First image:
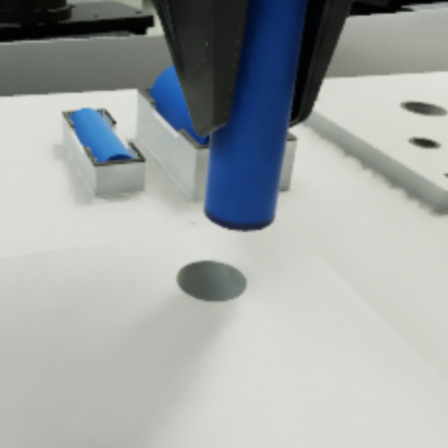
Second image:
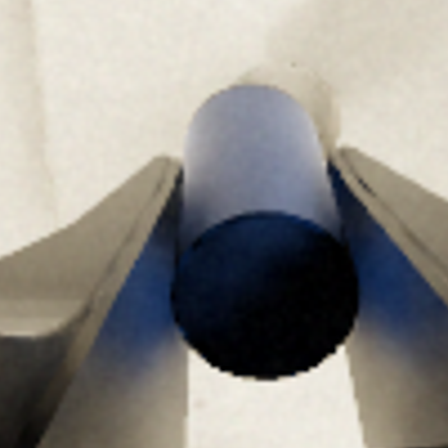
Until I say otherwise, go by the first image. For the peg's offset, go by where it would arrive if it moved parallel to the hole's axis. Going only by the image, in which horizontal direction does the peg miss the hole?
Rightward

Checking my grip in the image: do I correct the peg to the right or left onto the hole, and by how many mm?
Left, 4.6 mm
